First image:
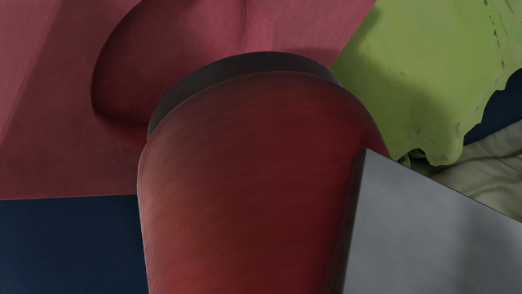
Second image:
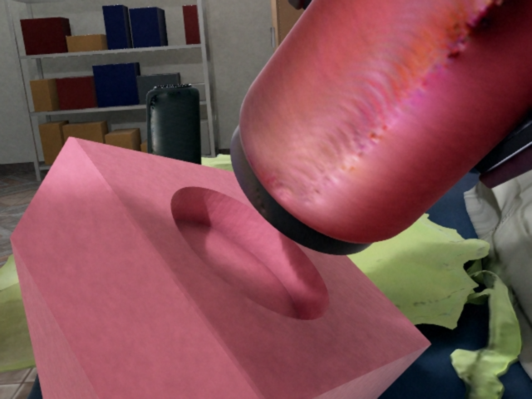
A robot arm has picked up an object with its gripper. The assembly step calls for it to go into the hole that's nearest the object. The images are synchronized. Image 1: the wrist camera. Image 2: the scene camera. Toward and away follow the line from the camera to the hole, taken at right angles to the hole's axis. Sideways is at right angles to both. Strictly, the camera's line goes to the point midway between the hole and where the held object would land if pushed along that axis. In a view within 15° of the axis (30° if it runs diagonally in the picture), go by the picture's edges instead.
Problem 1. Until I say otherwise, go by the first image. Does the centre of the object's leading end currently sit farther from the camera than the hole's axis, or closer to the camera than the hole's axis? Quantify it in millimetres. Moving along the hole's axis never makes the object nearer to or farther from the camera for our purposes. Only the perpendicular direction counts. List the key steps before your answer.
The first image: leading end at [250, 132], hole at [191, 71]
The second image: leading end at [309, 178], hole at [253, 247]
Let g be the gap along the axis, d the offset away from the first image's camera, and s the offset to the right in the first image
s ≈ 0.7 mm
In the first image it looks 21.0 mm out along the axis: 0.74 g + 0.67 d = 21.0
In the second image it looks 0.5 mm across the axis (right is positive): 0.79 d - 0.61 s = 0.5
Solving: g = 27.3 mm, d = 1.2 mm
Answer: 1.2 mm farther
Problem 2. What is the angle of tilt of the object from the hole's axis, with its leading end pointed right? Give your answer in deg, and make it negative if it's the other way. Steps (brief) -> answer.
Leading end at [250, 132]
30 mm back along its center line: [278, 235]
If it were straight, that would be at [328, 217]
The difference has a component of 47.9 px left
At about 4.6 px/mm, that's 47.9 / 4.6 = 10.4 mm
Its tail end leans asin(10.4 / 30) = 20° that way, so its leading end points right
Answer: 20
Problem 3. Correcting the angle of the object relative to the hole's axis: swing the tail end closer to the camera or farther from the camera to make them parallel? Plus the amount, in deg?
13° farther
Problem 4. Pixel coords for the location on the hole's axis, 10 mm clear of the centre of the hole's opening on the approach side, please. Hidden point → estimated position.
[210, 92]
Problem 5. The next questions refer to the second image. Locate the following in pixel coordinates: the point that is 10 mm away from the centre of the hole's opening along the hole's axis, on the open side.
[272, 223]
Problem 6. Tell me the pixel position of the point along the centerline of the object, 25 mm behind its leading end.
[360, 120]
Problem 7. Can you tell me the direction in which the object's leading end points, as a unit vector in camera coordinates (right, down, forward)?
[-0.48, 0.58, 0.66]
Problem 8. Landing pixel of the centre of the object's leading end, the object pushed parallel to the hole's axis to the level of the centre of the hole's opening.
[255, 247]
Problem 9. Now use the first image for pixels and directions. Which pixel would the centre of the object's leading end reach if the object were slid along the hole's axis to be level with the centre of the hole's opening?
[195, 72]
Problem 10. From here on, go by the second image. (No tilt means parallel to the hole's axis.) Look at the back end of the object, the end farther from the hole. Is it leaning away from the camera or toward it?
Toward it
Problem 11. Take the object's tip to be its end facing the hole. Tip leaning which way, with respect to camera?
Away from the camera.
